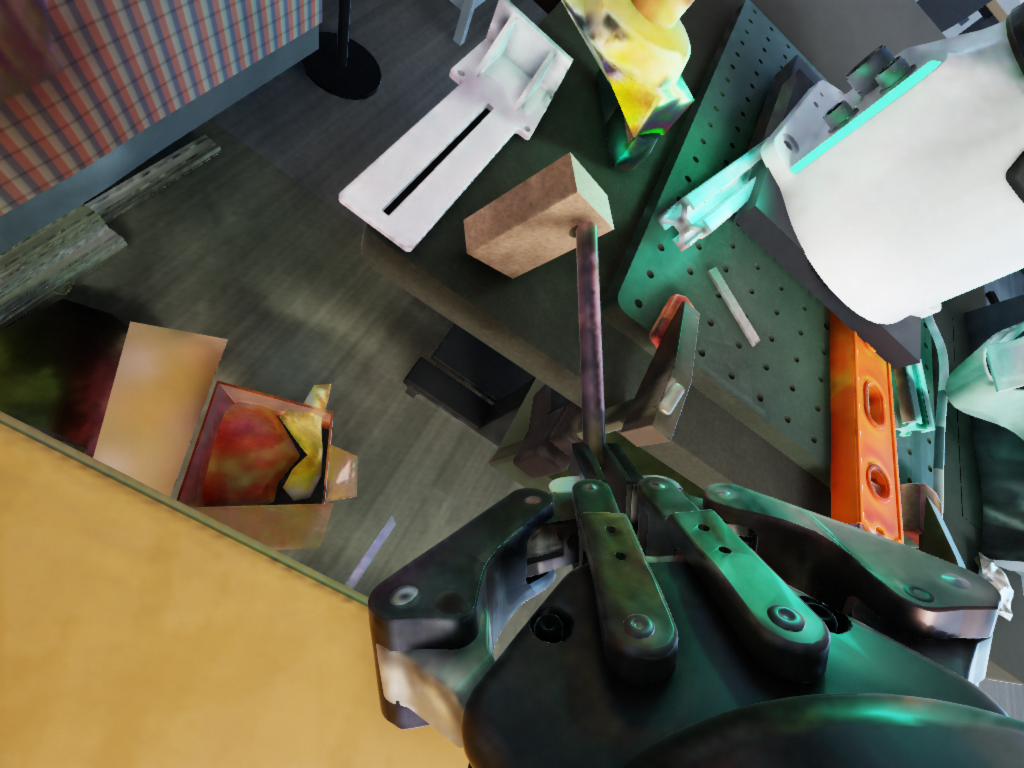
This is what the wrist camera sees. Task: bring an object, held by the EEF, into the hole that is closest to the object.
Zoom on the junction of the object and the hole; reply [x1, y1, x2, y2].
[510, 190, 630, 310]
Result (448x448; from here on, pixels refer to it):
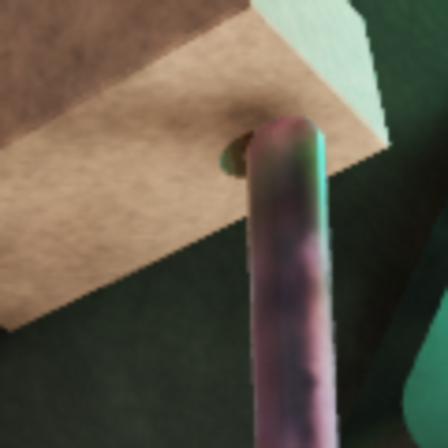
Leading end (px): (285, 130)
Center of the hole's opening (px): (261, 153)
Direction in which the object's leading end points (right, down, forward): [-0.01, -0.99, 0.13]
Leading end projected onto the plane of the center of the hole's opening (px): (280, 106)

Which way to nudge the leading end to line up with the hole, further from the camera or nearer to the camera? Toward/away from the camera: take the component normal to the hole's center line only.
Further

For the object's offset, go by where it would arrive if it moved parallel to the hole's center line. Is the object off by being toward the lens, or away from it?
Toward the lens, 9 mm.

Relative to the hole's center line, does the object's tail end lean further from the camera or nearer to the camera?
Further

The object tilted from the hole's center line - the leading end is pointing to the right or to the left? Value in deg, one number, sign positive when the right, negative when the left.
8

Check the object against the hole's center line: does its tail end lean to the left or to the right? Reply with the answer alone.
Left
